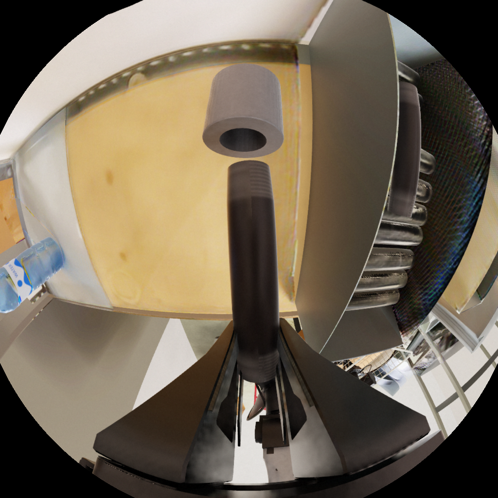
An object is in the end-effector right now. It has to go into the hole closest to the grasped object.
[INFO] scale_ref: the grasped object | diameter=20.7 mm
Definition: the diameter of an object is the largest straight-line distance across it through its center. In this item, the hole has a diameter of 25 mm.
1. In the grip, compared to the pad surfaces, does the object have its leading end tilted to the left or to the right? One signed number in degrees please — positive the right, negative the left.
0

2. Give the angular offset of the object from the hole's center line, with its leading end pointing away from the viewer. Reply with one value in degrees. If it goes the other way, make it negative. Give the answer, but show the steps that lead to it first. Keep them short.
If it were straight, the object would be seen about 67° from end-on
It's seen about 65° from end-on
Its tail end leans 67 - 65 = 2° toward the viewer, so its leading end points away from the viewer
So: +2

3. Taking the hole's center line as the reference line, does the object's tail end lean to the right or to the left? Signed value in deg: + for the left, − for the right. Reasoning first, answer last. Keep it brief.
Leading end at (248, 169)
50 mm back along its center line: (254, 280)
If it were straight, that would be at (245, 280)
The difference has a component of 8.7 px to the right
At about 2.3 px/mm, that's 8.7 / 2.3 = 3.8 mm
Its tail end leans asin(3.8 / 50) = 4° that way, so its leading end points to the left
So: -4

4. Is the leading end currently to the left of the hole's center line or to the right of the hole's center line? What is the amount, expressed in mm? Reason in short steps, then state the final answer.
Leading end at (248, 169), hole at (242, 141)
Gap along the axis ≈ 20.8 mm
Pushed straight in, it lands at (249, 132)
Its miss has a component of 6.5 px to the right
Scale that way ≈ 1.96 px/mm
Offset = 6.5 / 1.96 = 3.3 mm
So: right, 3.3 mm

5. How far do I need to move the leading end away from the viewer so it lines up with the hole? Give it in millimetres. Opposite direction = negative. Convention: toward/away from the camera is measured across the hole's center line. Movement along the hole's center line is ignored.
+8.4

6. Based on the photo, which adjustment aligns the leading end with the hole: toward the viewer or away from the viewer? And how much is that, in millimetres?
away, 8.4 mm
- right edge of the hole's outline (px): (266, 142)
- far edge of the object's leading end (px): (247, 177)
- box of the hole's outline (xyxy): [219, 128, 266, 151]
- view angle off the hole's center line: 58°
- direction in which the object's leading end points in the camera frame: [-0.05, -1.00, 0.01]
